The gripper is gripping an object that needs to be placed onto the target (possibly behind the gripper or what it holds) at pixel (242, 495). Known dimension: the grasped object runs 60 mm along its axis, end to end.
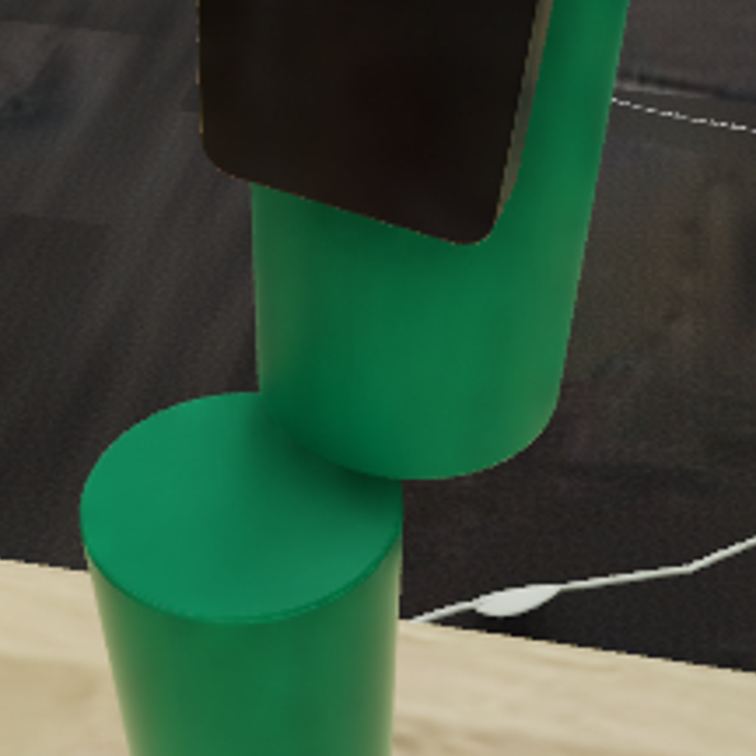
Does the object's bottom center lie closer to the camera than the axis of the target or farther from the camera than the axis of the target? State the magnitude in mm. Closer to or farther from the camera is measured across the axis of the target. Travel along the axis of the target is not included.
farther, 13.9 mm
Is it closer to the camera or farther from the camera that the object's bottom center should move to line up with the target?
closer
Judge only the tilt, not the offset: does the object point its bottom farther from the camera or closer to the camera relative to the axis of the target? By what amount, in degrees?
closer, 1 deg
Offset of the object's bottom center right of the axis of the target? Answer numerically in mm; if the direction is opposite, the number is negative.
15.9
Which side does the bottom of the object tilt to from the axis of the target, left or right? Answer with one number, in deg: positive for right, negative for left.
-1
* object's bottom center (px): (408, 378)
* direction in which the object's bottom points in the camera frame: [-0.06, 0.69, 0.72]
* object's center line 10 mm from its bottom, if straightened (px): (412, 295)
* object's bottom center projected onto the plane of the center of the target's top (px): (408, 392)
